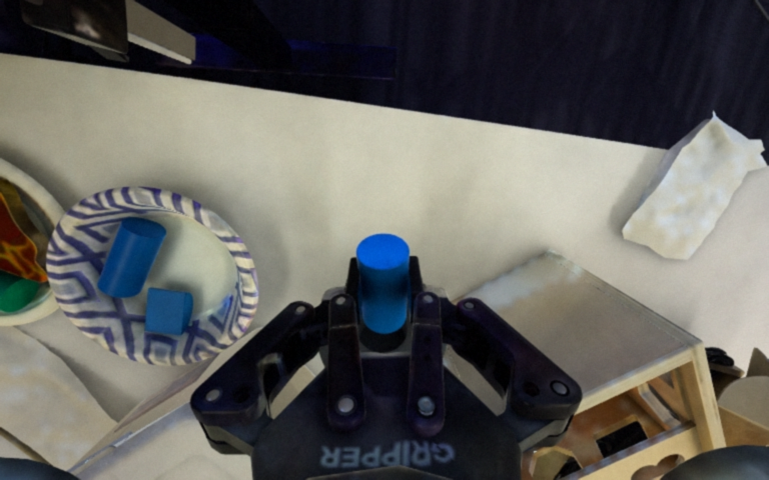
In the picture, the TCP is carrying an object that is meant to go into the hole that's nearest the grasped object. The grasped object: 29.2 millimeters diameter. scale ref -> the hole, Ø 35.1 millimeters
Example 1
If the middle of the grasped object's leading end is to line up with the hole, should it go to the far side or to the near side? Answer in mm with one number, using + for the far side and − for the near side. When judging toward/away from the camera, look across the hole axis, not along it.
-4
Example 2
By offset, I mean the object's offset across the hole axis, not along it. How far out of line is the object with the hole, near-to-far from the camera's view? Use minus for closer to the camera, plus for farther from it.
+4 mm
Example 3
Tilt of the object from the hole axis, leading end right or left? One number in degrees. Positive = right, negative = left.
1
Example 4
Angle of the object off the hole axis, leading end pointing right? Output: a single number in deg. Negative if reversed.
1
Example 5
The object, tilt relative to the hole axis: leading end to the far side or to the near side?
near side
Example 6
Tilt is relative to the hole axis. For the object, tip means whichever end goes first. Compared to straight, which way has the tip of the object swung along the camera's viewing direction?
Toward the camera
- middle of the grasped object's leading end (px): (384, 314)
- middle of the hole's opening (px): (382, 327)
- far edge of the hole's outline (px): (381, 305)
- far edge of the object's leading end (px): (384, 297)
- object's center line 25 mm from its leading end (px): (383, 290)
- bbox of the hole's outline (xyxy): [356, 305, 407, 352]
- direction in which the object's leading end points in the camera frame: [0.02, 0.75, 0.66]
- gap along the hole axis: 11 mm
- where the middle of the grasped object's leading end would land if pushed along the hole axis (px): (384, 322)
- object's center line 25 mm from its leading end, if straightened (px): (384, 294)
